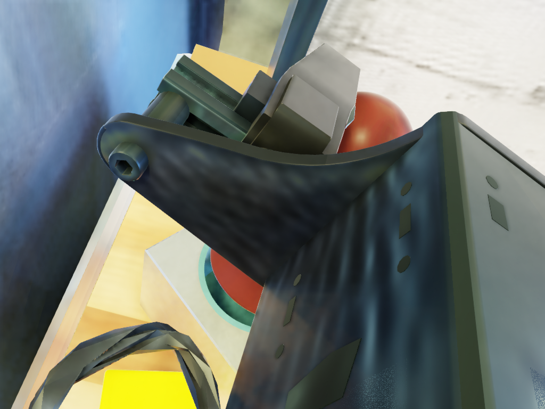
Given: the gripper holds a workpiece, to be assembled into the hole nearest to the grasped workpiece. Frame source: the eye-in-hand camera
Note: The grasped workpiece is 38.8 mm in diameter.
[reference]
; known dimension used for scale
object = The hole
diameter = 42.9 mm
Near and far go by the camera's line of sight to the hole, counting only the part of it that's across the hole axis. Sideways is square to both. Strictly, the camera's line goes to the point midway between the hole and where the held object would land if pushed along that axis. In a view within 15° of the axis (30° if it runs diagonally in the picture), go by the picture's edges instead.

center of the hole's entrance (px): [262, 271]
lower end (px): [261, 271]
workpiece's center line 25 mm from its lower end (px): [298, 223]
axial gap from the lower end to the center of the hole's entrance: 10 mm
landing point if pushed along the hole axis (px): [254, 283]
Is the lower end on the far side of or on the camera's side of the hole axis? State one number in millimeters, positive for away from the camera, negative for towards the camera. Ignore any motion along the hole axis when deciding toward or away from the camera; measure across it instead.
-6
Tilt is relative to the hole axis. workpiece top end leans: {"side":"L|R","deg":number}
{"side":"R","deg":7}
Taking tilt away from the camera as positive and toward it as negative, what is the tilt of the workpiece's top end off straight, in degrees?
+20°
